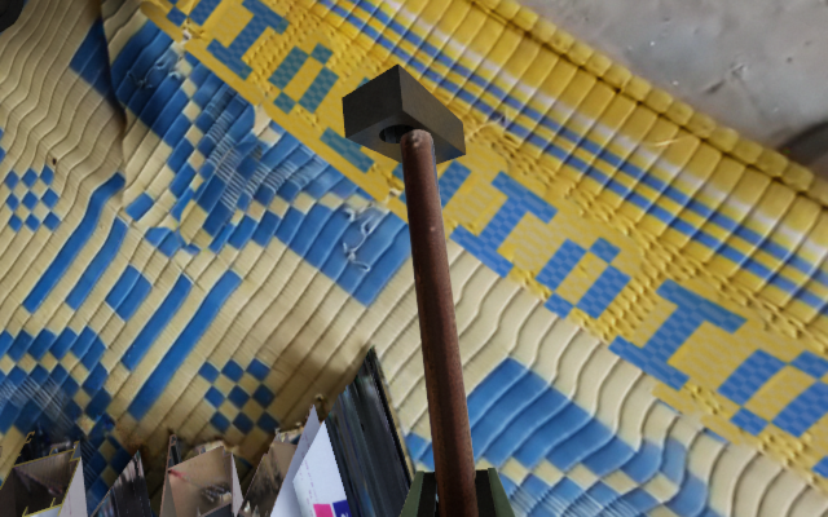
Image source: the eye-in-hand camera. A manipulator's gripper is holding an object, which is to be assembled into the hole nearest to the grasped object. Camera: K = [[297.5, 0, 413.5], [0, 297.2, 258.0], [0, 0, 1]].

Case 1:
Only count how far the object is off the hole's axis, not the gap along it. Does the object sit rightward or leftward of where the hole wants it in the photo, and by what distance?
Rightward, 11.3 mm
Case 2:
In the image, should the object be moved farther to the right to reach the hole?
No
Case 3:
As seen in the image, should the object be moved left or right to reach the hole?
Left
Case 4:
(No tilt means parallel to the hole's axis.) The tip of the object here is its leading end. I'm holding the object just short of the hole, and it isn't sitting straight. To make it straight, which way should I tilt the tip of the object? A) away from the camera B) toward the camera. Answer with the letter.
B
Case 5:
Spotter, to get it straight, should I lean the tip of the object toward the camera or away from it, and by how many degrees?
Toward the camera, 6°
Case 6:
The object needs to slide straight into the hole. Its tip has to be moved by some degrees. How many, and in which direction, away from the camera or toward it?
6 degrees, toward the camera.
